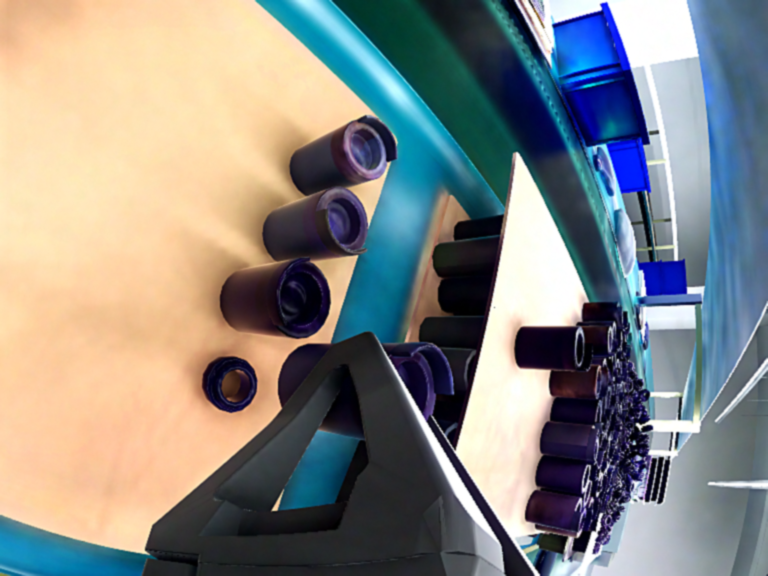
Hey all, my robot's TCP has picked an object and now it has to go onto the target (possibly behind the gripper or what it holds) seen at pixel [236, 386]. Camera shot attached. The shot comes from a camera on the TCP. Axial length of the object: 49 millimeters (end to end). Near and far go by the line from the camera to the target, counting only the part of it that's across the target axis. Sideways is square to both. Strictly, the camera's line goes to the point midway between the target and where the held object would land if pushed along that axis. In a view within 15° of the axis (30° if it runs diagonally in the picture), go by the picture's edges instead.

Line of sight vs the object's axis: 41 degrees
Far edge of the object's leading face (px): (339, 394)
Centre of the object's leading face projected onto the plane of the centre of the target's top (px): (255, 371)
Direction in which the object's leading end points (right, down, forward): [-0.78, 0.10, 0.62]
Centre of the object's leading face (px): (310, 385)

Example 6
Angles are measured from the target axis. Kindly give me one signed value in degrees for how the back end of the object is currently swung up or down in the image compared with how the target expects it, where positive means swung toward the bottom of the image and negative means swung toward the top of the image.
-4°

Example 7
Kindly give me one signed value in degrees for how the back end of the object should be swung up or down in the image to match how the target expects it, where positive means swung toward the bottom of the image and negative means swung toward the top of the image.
+4°

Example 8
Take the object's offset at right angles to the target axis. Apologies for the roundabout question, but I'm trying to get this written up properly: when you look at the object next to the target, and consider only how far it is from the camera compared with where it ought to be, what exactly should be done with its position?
Move it closer to the camera

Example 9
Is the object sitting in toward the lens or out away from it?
out
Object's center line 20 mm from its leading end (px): (350, 389)
